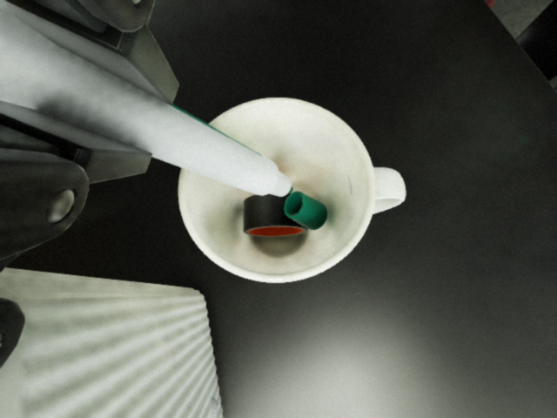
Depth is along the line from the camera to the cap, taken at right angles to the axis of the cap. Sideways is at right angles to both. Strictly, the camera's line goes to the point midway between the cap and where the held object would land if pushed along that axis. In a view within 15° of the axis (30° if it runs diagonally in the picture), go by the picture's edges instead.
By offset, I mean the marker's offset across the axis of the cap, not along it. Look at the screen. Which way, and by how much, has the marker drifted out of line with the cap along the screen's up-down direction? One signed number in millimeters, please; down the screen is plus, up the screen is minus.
-5.8 mm

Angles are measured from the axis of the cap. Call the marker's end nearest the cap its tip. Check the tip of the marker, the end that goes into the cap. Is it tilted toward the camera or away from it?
Away from it

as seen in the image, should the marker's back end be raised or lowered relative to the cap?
it should be raised.

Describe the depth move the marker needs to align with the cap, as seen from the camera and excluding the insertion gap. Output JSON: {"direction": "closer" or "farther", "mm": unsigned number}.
{"direction": "farther", "mm": 2.7}

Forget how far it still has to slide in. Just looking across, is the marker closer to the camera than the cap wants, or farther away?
closer
